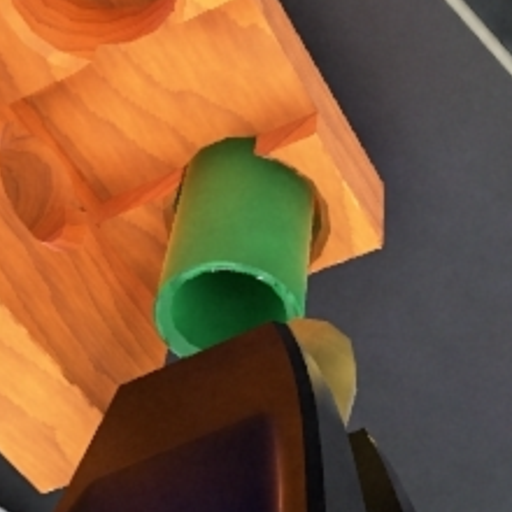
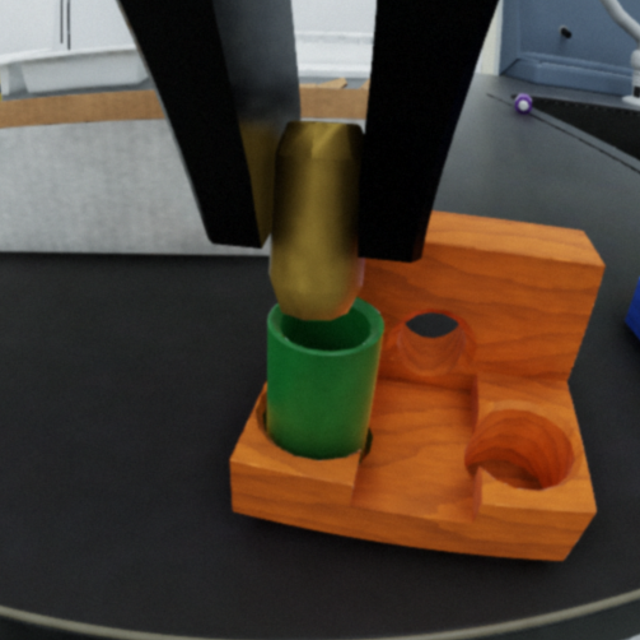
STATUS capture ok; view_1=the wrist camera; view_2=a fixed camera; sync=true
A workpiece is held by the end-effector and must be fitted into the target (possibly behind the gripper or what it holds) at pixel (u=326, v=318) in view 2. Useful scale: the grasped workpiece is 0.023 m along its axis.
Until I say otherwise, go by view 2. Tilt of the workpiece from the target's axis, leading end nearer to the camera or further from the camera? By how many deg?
13° nearer
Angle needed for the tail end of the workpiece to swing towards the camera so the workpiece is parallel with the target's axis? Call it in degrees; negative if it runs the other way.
13
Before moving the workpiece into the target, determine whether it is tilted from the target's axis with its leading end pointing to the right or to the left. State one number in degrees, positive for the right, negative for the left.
-1
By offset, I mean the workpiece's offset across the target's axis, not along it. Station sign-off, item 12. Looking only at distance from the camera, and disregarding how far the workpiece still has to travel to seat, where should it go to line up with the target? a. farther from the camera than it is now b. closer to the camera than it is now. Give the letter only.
a
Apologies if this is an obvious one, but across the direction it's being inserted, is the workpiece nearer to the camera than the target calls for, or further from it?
nearer
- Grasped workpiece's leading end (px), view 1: [314, 342]
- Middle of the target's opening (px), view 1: [227, 321]
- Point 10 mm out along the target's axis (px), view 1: [217, 381]
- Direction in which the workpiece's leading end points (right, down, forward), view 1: [0.24, -0.72, 0.65]
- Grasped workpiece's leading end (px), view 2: [312, 310]
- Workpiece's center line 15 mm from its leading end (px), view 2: [320, 189]
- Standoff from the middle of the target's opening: 0.0090 m
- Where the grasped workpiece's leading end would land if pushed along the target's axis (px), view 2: [309, 367]
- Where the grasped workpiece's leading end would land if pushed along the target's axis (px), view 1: [319, 289]
